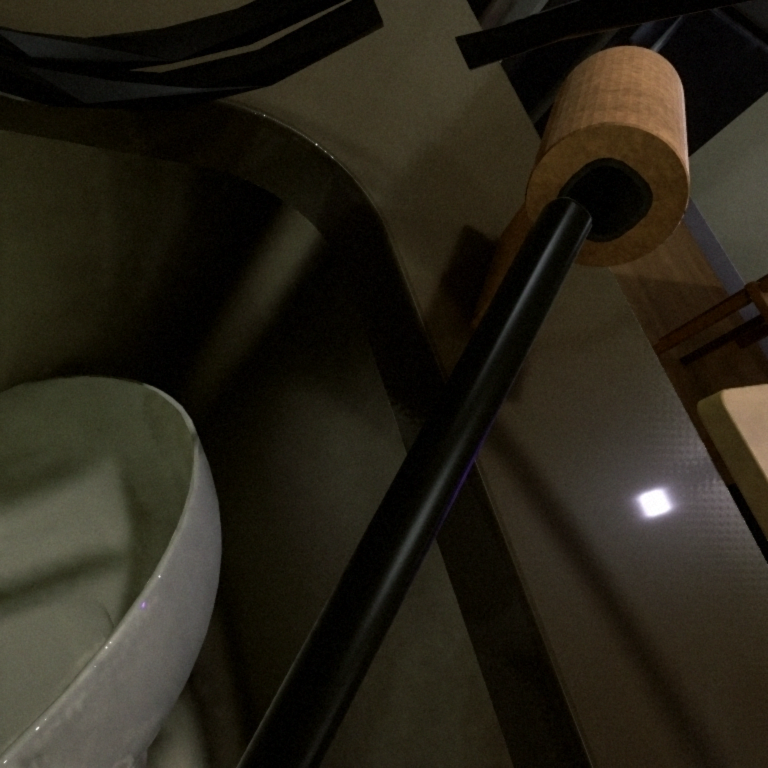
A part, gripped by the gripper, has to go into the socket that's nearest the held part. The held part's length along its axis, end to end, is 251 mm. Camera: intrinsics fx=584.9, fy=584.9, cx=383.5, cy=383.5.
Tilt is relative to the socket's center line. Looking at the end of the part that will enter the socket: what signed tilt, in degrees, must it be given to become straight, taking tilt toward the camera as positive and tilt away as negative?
-17.6°
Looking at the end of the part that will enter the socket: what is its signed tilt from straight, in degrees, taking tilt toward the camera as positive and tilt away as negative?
17.6°
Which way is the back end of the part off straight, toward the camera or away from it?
Away from the camera, by 17.6°.
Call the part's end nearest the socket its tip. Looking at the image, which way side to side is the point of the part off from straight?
Right
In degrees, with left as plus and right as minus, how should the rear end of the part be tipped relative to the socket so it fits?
-13.0°
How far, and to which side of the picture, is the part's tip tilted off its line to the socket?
13.0° to the right
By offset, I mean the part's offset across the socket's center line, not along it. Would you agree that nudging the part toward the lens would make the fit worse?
Yes
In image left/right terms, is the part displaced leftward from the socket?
Yes
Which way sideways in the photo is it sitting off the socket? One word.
left
